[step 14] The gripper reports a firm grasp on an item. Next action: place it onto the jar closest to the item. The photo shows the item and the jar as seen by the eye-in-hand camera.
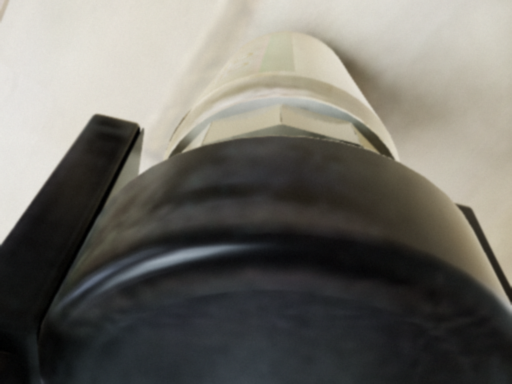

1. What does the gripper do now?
Swing the item's back end 11 degrees closer to the camera, pivoting on its leading end. Move the item 2 mm farther from the camera. Then push it straight on.
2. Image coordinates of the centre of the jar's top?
[278, 261]
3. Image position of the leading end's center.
[277, 296]
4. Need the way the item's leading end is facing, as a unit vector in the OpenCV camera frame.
[0.05, -0.59, 0.80]
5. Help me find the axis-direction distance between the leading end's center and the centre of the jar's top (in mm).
11 mm
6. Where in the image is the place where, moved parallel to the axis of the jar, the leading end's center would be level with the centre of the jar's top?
[277, 249]
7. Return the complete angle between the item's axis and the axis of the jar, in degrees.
11 degrees
